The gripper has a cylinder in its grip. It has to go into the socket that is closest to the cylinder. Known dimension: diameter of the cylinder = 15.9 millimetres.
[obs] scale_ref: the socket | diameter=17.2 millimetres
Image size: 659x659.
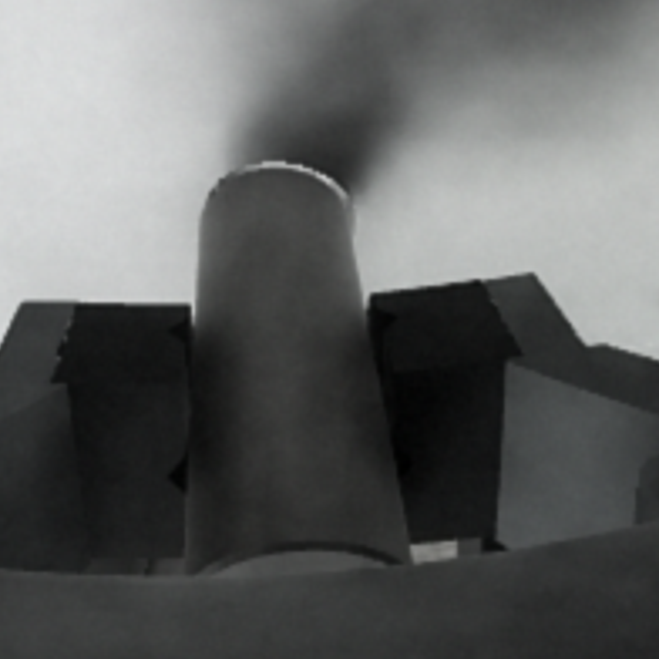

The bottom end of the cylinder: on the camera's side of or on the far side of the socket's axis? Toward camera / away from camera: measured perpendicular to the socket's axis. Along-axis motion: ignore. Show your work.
Leading end at (273, 225), socket at (280, 221)
Gap along the axis ≈ 5.6 mm
Pushed straight in, it lands at (279, 193)
Its miss has a component of 27.3 px towards the camera
Scale that way ≈ 6.47 px/mm
Offset = 27.3 / 6.47 = 4.2 mm
Answer: Camera's side
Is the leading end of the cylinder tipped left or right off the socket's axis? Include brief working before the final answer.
Leading end at (273, 225)
30 mm back along its center line: (287, 423)
If it were straight, that would be at (229, 446)
The difference has a component of 52.2 px right
At about 12.09 px/mm, that's 52.2 / 12.09 = 4.3 mm
Its back end leans asin(4.3 / 30) = 8° that way, so its leading end points left
Answer: Left
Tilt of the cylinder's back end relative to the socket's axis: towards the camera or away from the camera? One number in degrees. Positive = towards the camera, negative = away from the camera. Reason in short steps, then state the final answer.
If it were straight, the cylinder would be seen about 43° from end-on
It's seen about 35° from end-on
Its back end leans 43 - 35 = 8° towards the camera, so its leading end points away from the camera
Answer: 8
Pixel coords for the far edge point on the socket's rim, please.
(270, 272)
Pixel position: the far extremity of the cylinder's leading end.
(264, 281)
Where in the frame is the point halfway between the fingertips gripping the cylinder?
(282, 357)
